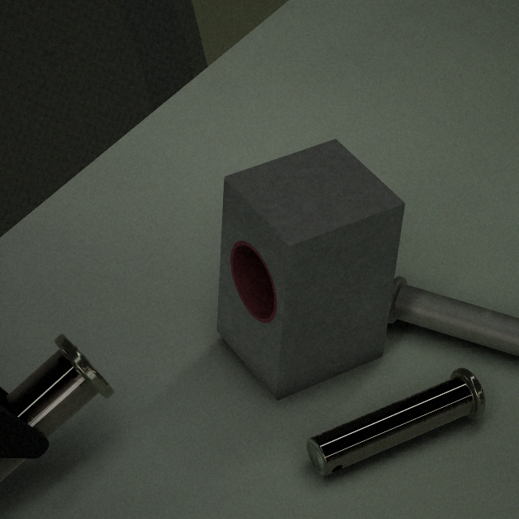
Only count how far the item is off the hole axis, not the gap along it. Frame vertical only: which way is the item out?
Toward the bottom
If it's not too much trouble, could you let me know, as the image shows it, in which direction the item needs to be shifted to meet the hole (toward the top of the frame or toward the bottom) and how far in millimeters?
Toward the top of the frame, 6 mm
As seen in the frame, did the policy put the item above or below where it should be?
Below
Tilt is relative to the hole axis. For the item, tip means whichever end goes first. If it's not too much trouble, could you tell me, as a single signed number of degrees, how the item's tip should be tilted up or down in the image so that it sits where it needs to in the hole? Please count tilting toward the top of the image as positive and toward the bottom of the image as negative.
-21°
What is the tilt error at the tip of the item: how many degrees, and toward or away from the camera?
20° toward the camera
